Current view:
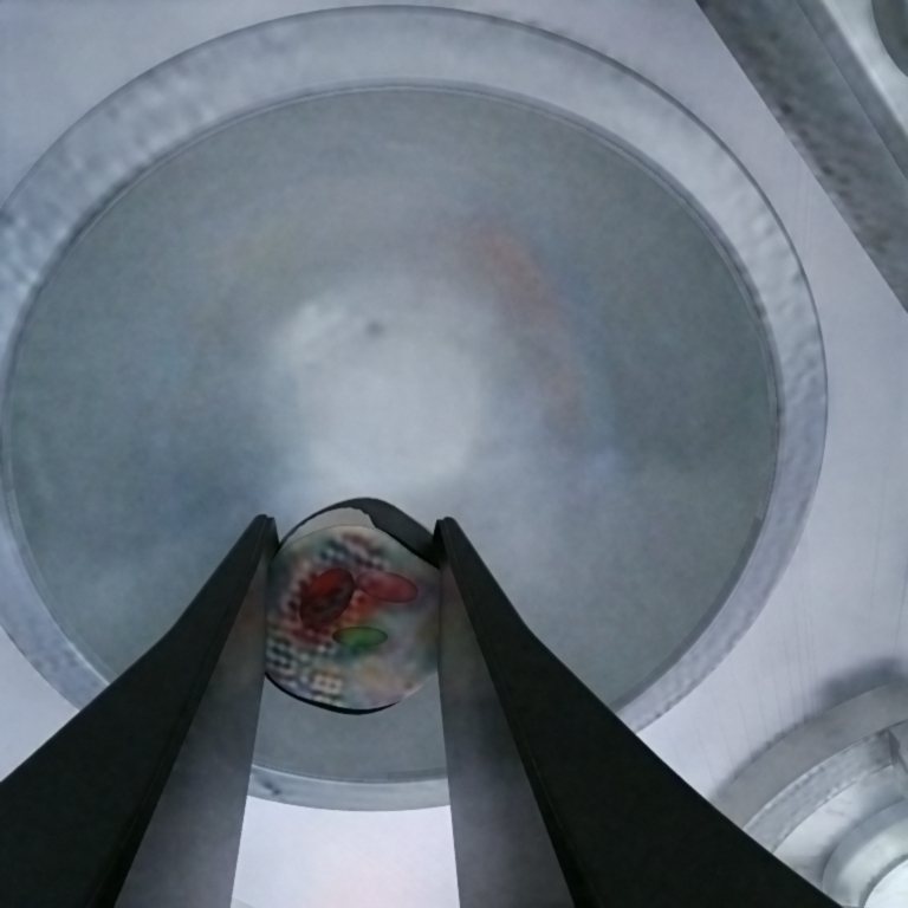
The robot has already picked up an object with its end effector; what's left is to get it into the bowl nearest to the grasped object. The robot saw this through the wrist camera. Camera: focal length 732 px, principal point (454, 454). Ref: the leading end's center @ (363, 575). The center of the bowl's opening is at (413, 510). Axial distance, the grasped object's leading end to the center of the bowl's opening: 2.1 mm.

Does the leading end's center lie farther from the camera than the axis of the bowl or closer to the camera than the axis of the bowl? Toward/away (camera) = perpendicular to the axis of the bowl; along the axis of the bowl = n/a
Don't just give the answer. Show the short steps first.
Leading end at (363, 575), bowl at (413, 510)
Gap along the axis ≈ 2.1 mm
Pushed straight in, it lands at (363, 569)
Its miss has a component of 54.8 px farther from the camera
Scale that way ≈ 4.55 px/mm
Offset = 54.8 / 4.55 = 12.0 mm
So: farther
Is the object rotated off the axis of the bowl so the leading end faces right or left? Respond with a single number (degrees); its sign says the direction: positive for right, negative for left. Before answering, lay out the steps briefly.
Leading end at (363, 575)
20 mm back along its center line: (364, 632)
If it were straight, that would be at (363, 644)
The difference has a component of 1.4 px right
At about 6.17 px/mm, that's 1.4 / 6.17 = 0.2 mm
Its back end leans asin(0.2 / 20) = 1° that way, so its leading end points left
So: -1
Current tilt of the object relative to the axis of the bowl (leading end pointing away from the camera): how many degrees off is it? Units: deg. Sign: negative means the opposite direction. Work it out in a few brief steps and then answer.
Leading end at (363, 575)
20 mm back along its center line: (364, 632)
If it were straight, that would be at (363, 644)
The difference has a component of 11.4 px closer to the camera
At about 4.9 px/mm, that's 11.4 / 4.9 = 2.3 mm
Its back end leans asin(2.3 / 20) = 7° that way, so its leading end points farther from the camera
So: 7
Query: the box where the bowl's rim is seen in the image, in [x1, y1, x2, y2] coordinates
[3, 87, 779, 783]
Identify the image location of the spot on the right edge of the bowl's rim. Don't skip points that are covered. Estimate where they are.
(775, 482)
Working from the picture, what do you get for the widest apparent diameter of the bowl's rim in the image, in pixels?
781
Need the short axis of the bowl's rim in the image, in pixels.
694
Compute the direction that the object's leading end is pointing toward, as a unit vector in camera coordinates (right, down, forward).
[-0.13, -0.31, 0.94]
